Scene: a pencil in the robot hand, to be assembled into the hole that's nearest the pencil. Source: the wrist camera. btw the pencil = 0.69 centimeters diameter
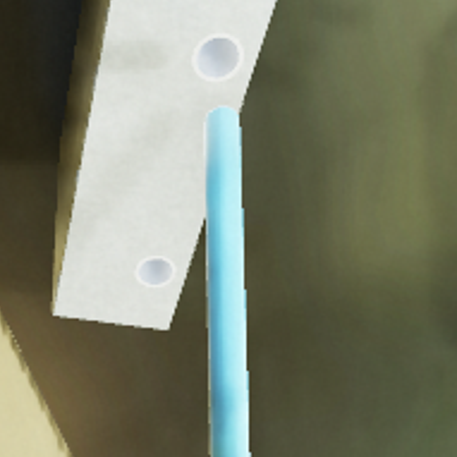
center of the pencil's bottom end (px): (221, 118)
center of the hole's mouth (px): (217, 57)
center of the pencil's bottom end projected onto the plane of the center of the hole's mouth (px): (219, 58)
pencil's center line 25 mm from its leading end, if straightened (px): (224, 213)
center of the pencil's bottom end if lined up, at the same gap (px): (219, 117)
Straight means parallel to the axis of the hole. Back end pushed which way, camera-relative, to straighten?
Toward the camera.
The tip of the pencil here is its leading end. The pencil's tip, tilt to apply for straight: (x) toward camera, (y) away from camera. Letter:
y
